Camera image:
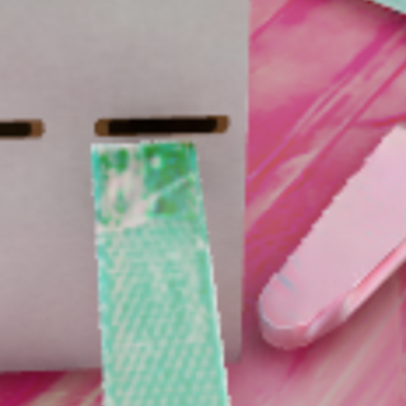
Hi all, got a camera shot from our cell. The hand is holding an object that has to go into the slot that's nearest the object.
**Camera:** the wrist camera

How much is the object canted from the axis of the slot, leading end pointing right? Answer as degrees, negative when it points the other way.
-0.7
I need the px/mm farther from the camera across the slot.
5.4
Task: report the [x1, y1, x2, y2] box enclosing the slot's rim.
[105, 117, 217, 135]
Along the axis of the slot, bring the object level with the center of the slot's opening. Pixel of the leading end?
(141, 93)
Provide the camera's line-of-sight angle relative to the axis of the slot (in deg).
36.2°
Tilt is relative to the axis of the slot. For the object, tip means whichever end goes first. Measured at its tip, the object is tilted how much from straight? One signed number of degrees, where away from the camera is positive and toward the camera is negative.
-2.8°
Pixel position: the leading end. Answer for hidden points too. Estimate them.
(143, 145)
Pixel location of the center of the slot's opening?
(162, 126)
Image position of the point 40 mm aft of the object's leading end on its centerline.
(154, 356)
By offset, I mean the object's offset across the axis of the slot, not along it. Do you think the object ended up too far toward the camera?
Yes
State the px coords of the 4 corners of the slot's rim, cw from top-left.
(105, 119), (217, 117), (217, 132), (107, 135)
